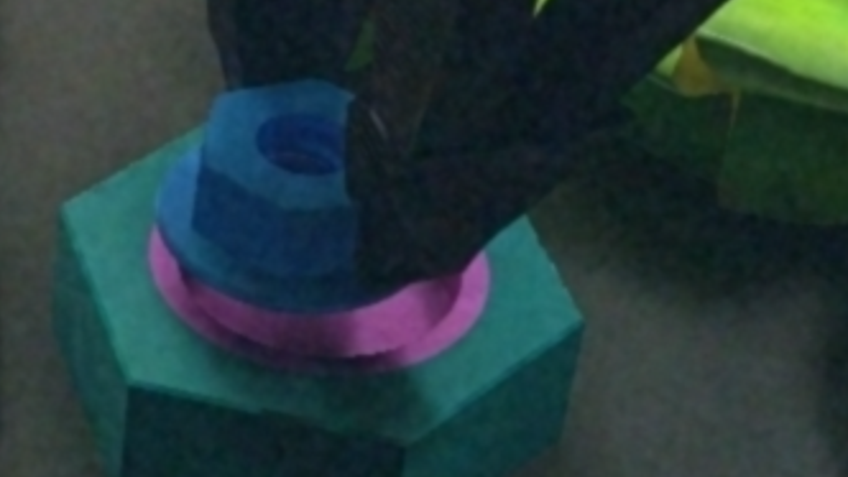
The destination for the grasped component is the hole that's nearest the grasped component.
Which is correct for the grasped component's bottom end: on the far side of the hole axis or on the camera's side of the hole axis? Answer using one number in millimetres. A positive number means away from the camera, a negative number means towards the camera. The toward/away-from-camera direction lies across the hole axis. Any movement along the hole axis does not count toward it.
-3
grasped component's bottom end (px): (294, 226)
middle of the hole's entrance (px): (319, 260)
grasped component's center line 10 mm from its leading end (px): (303, 162)
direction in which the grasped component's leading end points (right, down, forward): [-0.11, 0.74, 0.66]
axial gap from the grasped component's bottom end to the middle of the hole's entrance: 7 mm
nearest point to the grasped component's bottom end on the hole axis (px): (325, 216)
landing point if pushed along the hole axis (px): (288, 271)
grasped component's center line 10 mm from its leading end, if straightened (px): (302, 163)
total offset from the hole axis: 5 mm
